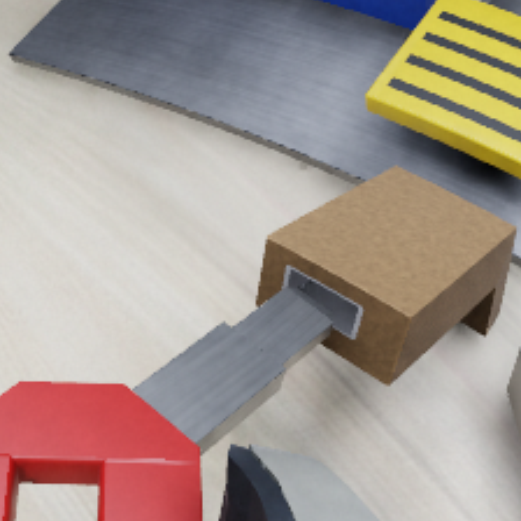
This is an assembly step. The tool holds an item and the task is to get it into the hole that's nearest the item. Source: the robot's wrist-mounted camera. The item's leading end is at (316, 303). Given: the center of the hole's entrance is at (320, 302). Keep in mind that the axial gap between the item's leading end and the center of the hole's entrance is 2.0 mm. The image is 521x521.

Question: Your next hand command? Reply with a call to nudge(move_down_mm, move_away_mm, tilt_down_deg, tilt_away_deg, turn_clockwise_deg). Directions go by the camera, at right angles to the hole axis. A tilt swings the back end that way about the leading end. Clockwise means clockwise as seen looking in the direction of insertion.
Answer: nudge(0.2, 0.5, -3, -7, -7)

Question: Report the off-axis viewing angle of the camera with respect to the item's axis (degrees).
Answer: 49

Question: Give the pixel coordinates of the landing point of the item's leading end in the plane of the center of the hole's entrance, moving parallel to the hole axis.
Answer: (321, 300)

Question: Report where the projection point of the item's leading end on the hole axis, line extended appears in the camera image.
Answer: (315, 305)

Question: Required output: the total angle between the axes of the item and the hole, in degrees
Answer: 7
